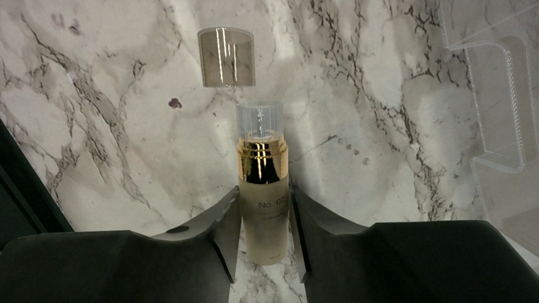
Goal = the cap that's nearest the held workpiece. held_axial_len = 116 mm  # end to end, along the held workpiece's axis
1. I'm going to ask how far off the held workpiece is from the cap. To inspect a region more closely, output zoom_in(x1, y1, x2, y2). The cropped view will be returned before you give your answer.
zoom_in(160, 30, 360, 230)
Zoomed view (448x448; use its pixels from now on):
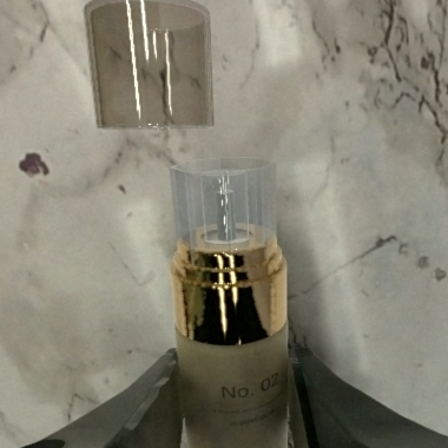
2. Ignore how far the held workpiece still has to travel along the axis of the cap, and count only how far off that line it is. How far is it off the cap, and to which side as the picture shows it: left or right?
17 mm to the right
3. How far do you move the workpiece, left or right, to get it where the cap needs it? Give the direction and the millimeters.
17 mm left
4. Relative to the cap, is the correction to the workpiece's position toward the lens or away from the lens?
Away from the lens
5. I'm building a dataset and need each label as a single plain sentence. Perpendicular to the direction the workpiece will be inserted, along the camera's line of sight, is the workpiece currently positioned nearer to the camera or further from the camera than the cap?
It is positioned nearer to the camera.
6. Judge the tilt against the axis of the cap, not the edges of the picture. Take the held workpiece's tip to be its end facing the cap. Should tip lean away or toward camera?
away
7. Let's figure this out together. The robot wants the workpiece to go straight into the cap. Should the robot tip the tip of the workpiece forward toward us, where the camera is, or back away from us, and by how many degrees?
Back away from us, 5 degrees.
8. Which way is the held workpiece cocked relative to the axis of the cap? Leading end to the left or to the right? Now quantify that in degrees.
Left, 2 degrees
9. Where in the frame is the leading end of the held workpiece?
x=223, y=164
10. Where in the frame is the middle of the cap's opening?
x=156, y=128
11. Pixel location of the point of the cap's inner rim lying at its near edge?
x=152, y=126
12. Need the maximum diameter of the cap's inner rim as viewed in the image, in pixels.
110 px
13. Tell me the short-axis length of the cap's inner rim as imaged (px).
3 px
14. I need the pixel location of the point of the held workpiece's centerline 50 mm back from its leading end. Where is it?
x=231, y=330
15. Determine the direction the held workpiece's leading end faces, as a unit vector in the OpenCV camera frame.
[-0.03, -0.92, -0.38]
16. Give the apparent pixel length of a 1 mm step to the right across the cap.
3.5
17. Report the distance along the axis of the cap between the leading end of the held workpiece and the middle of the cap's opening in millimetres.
10 mm
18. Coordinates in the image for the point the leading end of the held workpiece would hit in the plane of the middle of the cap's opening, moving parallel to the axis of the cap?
x=221, y=125
